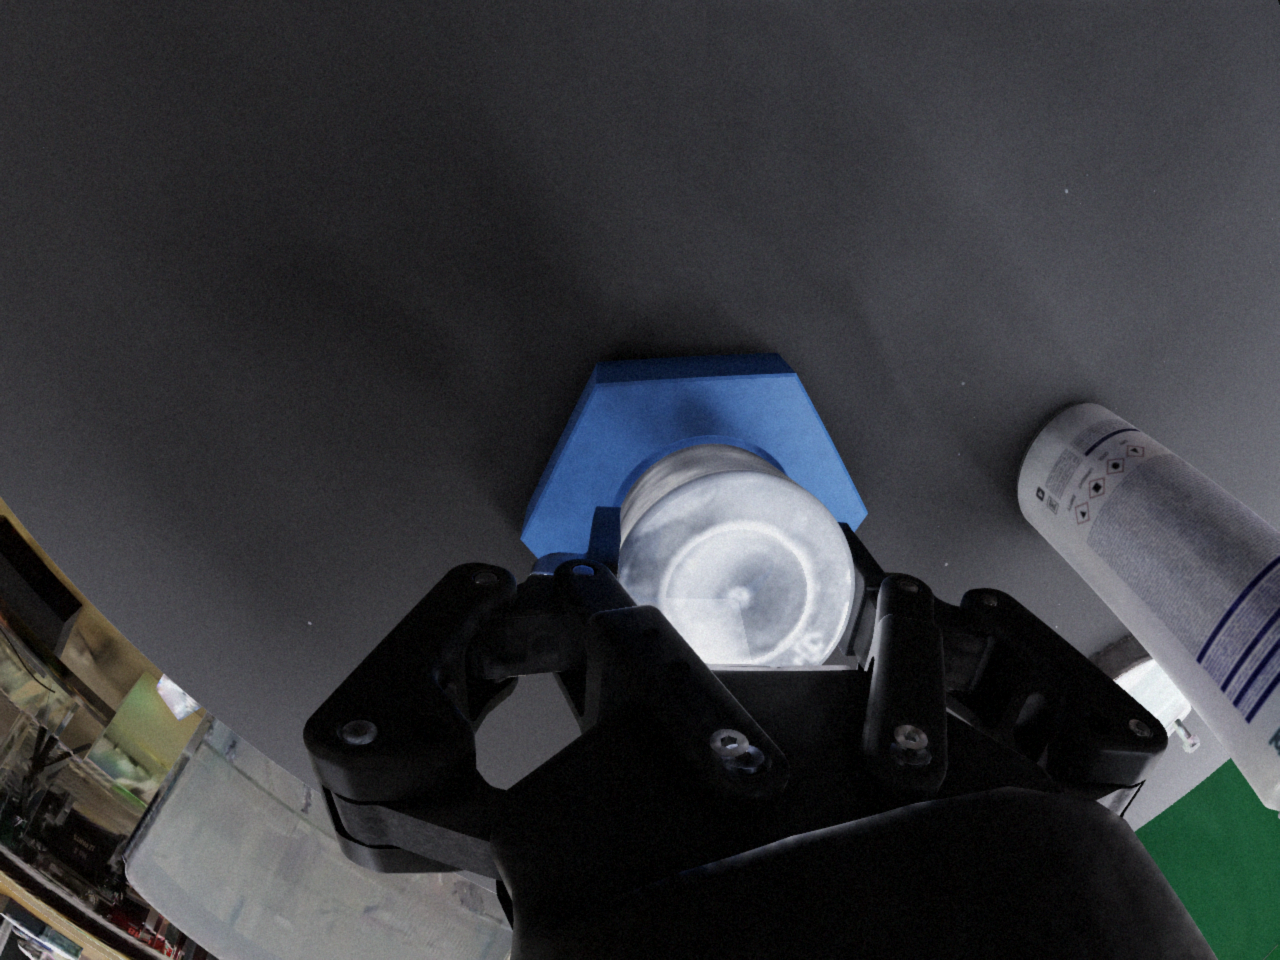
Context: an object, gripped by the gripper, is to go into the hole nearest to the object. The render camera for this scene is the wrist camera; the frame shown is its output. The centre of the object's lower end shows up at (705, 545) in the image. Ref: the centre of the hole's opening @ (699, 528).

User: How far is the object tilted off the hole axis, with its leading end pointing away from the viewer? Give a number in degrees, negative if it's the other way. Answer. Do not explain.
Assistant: +18
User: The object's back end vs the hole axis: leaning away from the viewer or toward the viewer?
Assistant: toward
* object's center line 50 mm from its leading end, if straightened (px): (732, 659)
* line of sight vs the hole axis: 33°
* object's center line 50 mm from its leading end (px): (730, 605)
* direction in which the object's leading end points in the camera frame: [-0.02, -0.17, 0.98]
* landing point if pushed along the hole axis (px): (700, 528)
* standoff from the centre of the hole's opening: 9.9 mm
